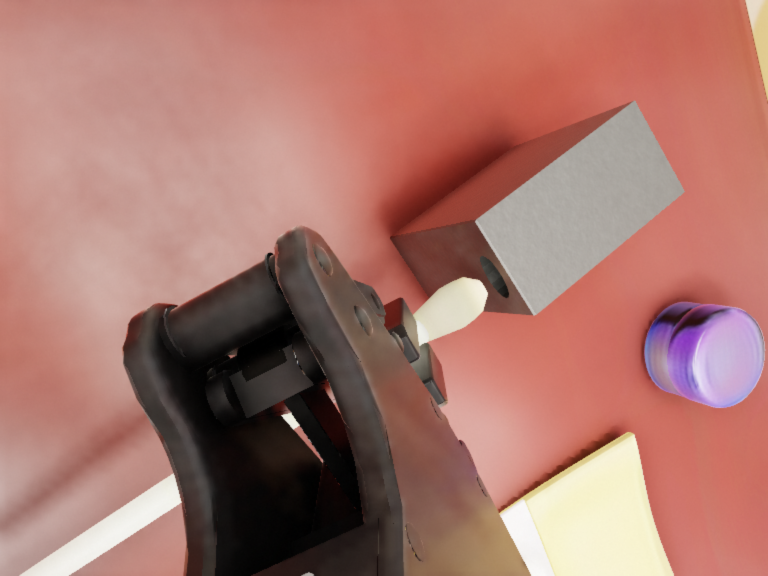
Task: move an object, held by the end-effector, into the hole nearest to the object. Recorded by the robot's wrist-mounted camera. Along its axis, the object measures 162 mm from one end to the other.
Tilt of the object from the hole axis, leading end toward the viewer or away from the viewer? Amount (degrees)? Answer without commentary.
Toward, 9°
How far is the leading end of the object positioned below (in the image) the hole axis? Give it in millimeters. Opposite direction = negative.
0.2
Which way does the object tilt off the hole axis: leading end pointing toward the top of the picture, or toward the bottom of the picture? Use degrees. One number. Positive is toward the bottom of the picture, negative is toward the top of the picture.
5
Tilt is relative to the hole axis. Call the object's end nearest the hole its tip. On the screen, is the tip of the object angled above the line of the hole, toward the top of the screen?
No
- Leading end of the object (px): (483, 287)
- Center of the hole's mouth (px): (494, 277)
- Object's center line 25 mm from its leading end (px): (394, 345)
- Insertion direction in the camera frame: [0.77, -0.58, 0.26]
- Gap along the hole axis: 3.8 mm
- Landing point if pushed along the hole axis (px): (495, 278)
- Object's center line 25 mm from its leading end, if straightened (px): (401, 351)
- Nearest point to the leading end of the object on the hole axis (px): (482, 286)
